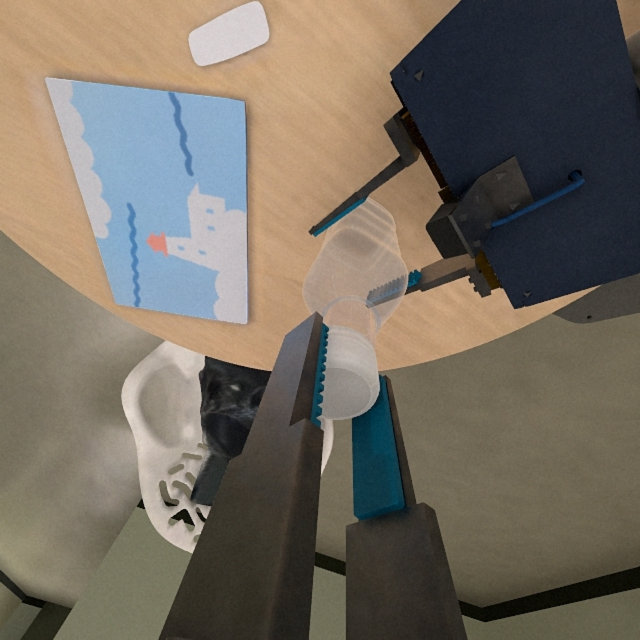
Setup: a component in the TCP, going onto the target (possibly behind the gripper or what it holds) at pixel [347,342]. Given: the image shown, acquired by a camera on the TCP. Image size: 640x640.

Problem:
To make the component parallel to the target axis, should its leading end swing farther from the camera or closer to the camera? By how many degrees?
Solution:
Farther, 1°

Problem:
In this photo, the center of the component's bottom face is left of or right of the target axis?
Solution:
Left

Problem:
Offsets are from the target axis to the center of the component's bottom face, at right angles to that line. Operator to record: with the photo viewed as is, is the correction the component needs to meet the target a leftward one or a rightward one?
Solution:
Rightward

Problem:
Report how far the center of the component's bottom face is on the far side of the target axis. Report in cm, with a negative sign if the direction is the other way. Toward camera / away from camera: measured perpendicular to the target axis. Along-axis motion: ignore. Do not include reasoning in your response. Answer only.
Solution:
-0.70

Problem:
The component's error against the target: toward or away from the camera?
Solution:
Toward

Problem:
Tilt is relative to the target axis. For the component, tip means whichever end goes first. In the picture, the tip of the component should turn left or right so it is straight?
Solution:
right

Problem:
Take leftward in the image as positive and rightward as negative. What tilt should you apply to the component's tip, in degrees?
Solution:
-4°

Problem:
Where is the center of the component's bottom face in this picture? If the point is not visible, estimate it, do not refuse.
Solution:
x=335, y=354

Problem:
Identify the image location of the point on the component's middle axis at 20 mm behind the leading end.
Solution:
x=333, y=390

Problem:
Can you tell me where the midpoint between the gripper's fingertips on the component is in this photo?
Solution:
x=340, y=360

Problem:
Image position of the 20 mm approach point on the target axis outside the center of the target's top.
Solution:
x=344, y=370

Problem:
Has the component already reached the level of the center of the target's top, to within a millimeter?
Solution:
No

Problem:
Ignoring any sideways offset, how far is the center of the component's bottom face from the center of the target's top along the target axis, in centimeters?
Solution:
1.84 cm

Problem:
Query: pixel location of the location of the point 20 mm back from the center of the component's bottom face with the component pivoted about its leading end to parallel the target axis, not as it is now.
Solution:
x=330, y=389

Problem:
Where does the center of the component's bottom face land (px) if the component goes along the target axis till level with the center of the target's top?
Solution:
x=339, y=329

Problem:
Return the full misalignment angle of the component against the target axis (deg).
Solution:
4°
